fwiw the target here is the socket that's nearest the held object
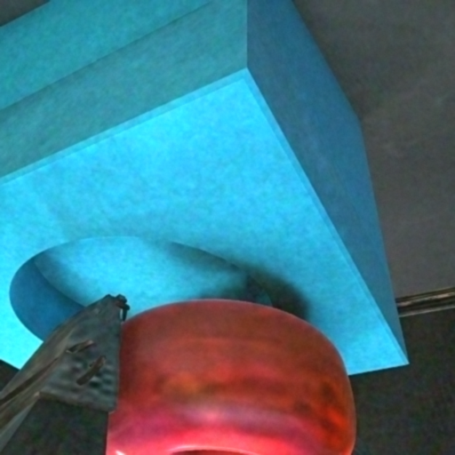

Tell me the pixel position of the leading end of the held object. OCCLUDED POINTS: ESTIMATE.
(220, 354)
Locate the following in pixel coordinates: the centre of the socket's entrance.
(144, 318)
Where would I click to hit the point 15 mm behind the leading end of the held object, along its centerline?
(217, 417)
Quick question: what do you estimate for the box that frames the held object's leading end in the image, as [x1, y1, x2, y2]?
[111, 292, 329, 398]
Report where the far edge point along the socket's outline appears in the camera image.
(145, 372)
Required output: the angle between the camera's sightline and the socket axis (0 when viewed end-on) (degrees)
61
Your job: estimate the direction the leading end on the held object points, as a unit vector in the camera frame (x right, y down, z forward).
[0.04, -0.74, 0.67]
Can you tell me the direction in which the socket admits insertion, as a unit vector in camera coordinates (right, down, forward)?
[0.03, -0.76, 0.65]
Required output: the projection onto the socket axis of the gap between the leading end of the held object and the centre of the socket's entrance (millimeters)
7
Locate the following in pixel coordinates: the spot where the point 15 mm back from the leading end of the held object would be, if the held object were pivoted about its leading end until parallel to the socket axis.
(218, 417)
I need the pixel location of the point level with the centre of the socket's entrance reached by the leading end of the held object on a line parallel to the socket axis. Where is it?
(221, 328)
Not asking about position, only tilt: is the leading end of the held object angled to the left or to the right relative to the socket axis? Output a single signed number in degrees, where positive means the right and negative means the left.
1
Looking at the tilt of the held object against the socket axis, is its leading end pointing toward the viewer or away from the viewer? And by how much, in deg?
1 degree away
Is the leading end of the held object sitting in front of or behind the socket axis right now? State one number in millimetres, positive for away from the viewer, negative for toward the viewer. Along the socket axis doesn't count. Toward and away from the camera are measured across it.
2
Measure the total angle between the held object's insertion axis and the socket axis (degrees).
1
